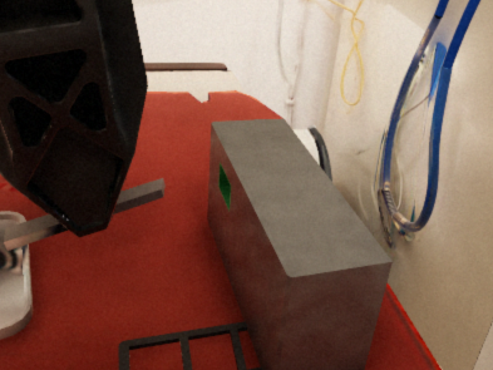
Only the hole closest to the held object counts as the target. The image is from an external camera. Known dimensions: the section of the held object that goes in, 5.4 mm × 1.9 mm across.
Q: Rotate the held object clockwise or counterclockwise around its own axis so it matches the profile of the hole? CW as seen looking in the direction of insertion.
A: Clockwise

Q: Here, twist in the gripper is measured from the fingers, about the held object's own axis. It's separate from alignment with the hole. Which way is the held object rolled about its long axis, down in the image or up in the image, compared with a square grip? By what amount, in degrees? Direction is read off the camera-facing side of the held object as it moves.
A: Up, 6°

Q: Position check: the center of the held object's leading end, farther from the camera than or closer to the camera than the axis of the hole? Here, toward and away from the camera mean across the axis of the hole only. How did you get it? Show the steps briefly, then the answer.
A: Leading end at [166, 185], hole at [224, 186]
Gap along the axis ≈ 13.0 mm
Pushed straight in, it lands at [228, 180]
Its miss has a component of 4.0 px closer to the camera
Scale that way ≈ 1.04 px/mm
Offset = 4.0 / 1.04 = 3.8 mm
=> Closer

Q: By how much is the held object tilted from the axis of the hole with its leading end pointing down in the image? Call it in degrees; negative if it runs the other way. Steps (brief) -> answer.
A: Leading end at [166, 185]
30 mm back along its center line: [11, 236]
If it were straight, that would be at [4, 199]
The difference has a component of 37.4 px down in the image
At about 5.32 px/mm, that's 37.4 / 5.32 = 7.0 mm
Its back end leans asin(7.0 / 30) = 13° that way, so its leading end points up in the image
=> -13

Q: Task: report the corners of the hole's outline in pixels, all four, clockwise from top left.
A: [220, 163], [230, 185], [229, 209], [219, 186]

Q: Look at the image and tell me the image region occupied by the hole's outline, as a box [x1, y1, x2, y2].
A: [219, 163, 230, 209]

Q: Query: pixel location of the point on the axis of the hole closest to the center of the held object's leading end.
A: [165, 191]
